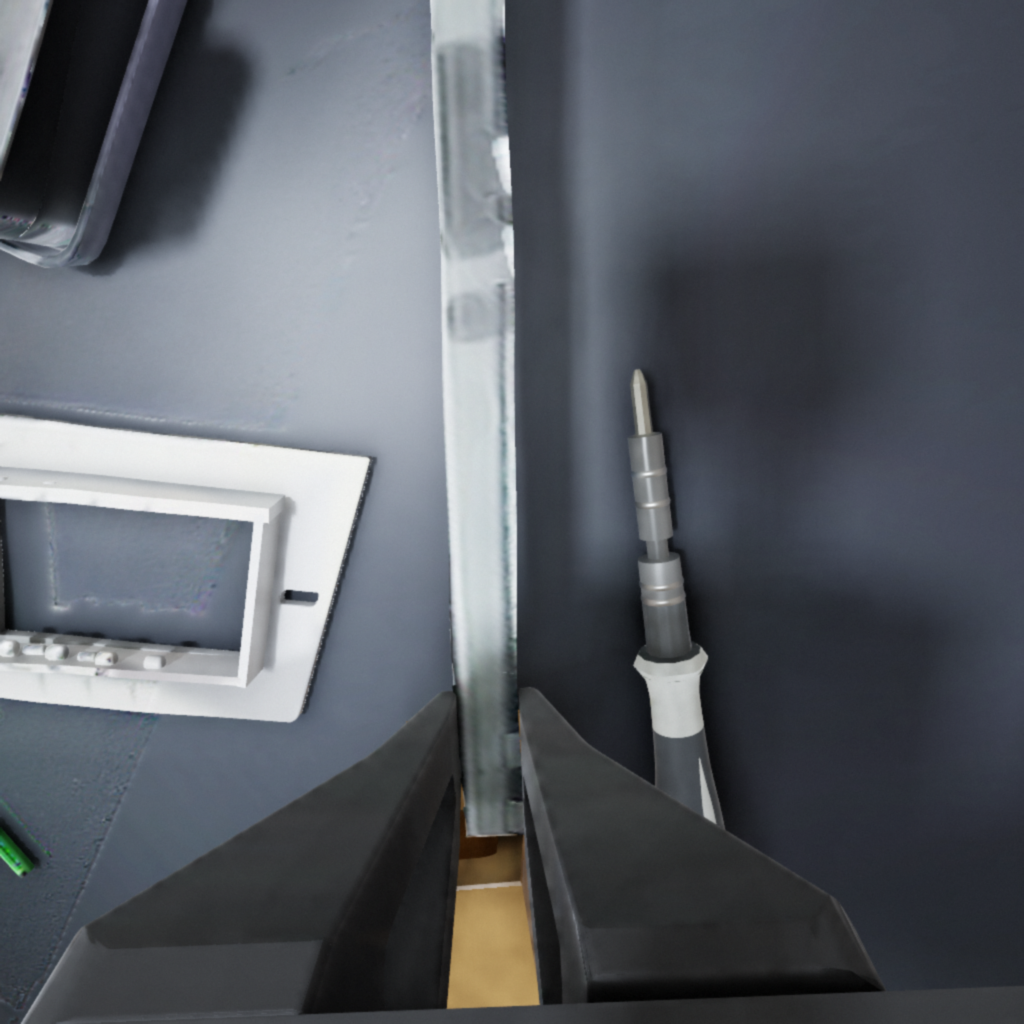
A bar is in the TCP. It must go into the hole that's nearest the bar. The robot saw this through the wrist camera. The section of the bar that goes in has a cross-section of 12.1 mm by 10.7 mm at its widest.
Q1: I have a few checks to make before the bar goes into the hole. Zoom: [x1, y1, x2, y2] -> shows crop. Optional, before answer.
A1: [350, 560, 720, 930]
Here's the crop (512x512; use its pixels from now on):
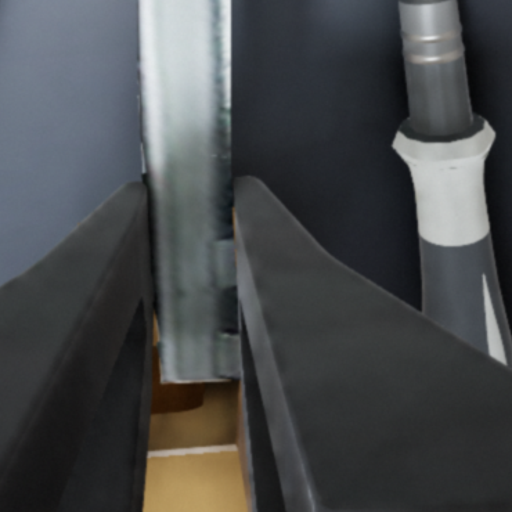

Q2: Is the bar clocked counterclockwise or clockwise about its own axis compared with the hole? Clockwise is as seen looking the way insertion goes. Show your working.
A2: Across its leading end, its midline runs from (160, 361) to (240, 357)
Matched to the hole, that would run from (160, 359) to (240, 359)
So it's rolled about 6° counterclockwise
Answer: counterclockwise

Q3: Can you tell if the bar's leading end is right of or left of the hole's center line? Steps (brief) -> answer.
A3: Leading end at (200, 359), hole at (158, 377)
Gap along the axis ≈ 1.8 mm
Pushed straight in, it lands at (202, 371)
Its miss has a component of 44.2 px right
Scale that way ≈ 7.76 px/mm
Offset = 44.2 / 7.76 = 5.7 mm
Answer: right

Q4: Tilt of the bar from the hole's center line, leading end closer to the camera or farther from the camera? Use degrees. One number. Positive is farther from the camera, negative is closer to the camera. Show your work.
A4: If it were straight, the bar would be seen about 55° from end-on
It's seen about 58° from end-on
Its rear end leans 58 - 55 = 3° farther from the camera, so its leading end points closer to the camera
Answer: -3

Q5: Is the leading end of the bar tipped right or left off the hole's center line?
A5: left

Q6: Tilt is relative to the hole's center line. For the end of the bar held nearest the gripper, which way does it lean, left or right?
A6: right
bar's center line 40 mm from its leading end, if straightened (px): (152, 69)
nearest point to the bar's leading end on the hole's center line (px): (156, 365)
